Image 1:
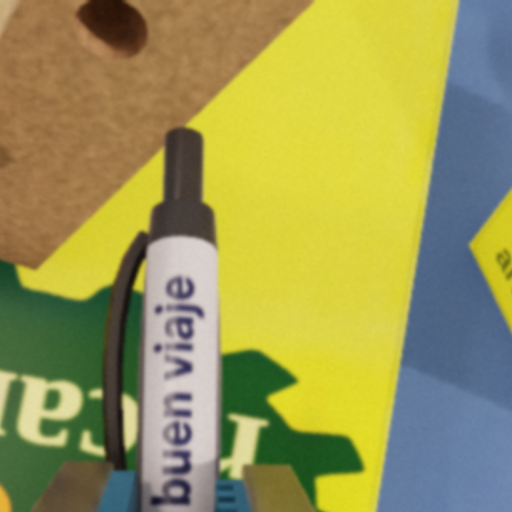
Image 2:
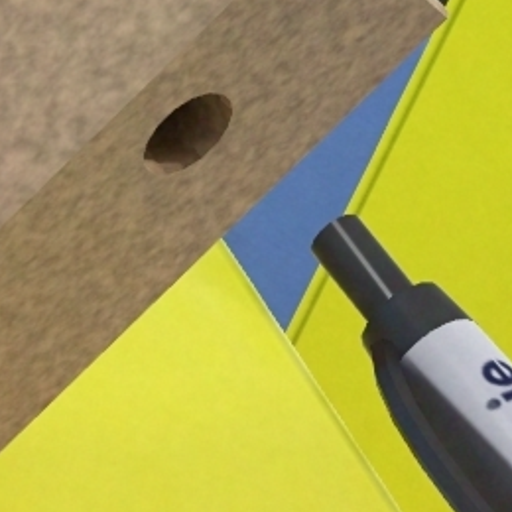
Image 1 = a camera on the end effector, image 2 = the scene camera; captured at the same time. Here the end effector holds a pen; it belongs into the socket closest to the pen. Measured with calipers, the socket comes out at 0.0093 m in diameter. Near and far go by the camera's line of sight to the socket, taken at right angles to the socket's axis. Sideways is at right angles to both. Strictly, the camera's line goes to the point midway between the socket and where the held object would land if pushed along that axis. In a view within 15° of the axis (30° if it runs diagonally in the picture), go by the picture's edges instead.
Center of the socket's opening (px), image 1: [111, 30]
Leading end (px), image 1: [184, 139]
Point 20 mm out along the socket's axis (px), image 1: [105, 180]
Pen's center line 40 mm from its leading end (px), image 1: [178, 446]
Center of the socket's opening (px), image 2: [188, 134]
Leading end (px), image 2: [335, 235]
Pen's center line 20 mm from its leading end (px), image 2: [467, 398]
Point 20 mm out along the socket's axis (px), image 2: [321, 287]
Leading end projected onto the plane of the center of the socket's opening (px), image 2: [255, 145]
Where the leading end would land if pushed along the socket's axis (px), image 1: [186, 53]
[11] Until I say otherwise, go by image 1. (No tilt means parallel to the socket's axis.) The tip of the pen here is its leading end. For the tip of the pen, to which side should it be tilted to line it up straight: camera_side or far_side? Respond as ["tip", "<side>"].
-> ["tip", "far_side"]
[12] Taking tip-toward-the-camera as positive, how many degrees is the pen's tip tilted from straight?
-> 3 degrees
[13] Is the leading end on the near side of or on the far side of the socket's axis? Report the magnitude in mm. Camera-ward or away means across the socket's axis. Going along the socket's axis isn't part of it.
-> Far side, 2.4 mm
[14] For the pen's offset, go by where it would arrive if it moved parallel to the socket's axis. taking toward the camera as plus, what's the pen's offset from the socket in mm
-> -2.4 mm
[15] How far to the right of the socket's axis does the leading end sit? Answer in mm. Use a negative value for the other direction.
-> +9.8
